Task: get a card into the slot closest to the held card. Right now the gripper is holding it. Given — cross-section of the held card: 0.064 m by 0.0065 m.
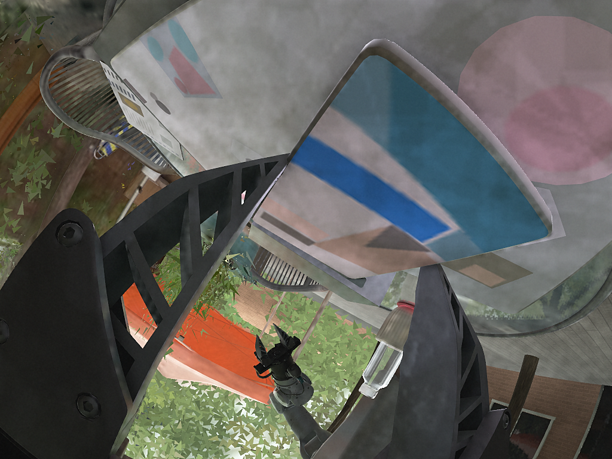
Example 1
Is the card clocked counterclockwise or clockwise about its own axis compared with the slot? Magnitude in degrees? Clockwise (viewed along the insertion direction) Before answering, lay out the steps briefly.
Across its leading end, its midline runs from [253, 215] to [352, 274]
Matched to the slot, that would run from [256, 212] to [351, 277]
So it's rolled about 4° counterclockwise
Answer: counterclockwise, 4°
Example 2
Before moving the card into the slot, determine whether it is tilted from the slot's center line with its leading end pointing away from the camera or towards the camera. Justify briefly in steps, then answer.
If it were straight, the card would be seen about 15° from end-on
It's seen about 24° from end-on
Its rear end leans 24 - 15 = 9° away from the camera, so its leading end points towards the camera
Answer: towards
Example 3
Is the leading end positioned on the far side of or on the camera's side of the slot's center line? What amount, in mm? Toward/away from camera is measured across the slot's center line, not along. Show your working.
Leading end at [305, 246], slot at [322, 256]
Gap along the axis ≈ 18.9 mm
Pushed straight in, it lands at [297, 250]
Its miss has a component of 21.6 px towards the camera
Scale that way ≈ 1.63 px/mm
Offset = 21.6 / 1.63 = 13.3 mm
Answer: camera's side, 13.3 mm
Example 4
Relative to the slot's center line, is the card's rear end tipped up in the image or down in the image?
up
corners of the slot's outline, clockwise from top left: [280, 221], [367, 278], [361, 288], [274, 231]
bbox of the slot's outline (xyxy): [274, 221, 367, 288]
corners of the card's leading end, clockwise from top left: [256, 210], [354, 269], [350, 279], [250, 220]
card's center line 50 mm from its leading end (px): [355, 220]
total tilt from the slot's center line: 8°
